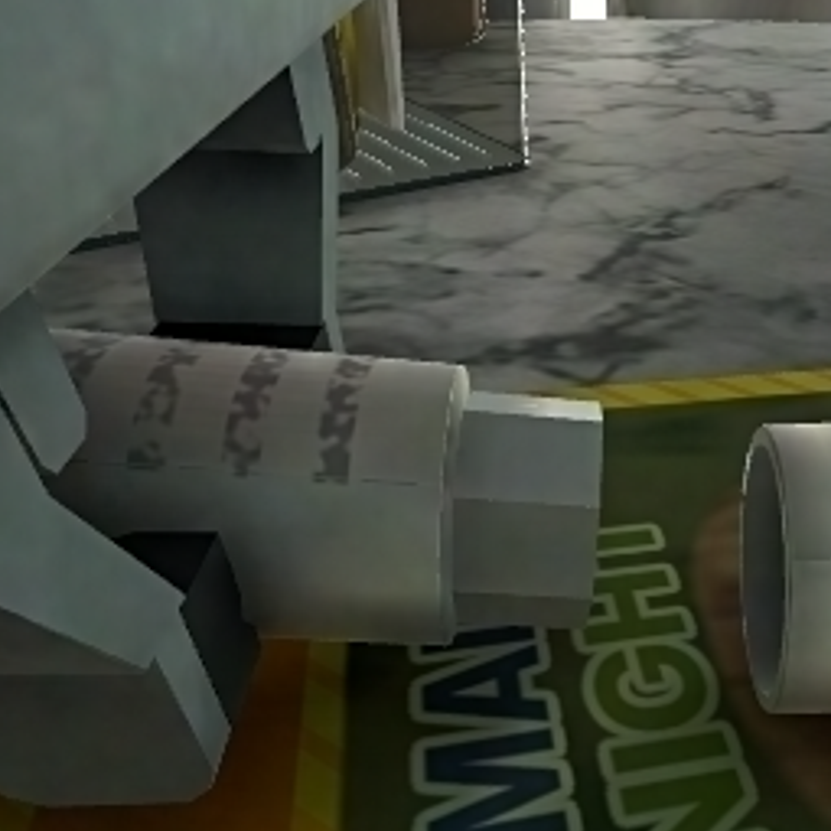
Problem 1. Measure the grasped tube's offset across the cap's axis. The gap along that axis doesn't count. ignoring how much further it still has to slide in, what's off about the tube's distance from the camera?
it's too far

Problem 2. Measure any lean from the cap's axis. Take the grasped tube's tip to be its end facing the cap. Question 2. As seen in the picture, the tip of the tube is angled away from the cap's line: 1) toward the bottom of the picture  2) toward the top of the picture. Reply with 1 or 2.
1

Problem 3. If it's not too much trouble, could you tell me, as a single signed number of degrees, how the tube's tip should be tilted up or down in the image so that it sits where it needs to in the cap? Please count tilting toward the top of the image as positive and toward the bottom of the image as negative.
+5°

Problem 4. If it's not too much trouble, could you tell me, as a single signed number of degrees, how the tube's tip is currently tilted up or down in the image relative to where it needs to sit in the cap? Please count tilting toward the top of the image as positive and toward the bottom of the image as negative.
-5°

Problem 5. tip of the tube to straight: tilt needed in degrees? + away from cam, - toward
-5°

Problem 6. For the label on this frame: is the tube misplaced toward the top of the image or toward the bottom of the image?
Top

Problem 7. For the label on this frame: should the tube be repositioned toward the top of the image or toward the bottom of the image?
Bottom

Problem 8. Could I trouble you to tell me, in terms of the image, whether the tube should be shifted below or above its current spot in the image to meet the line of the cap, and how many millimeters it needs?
Below, 5.9 mm
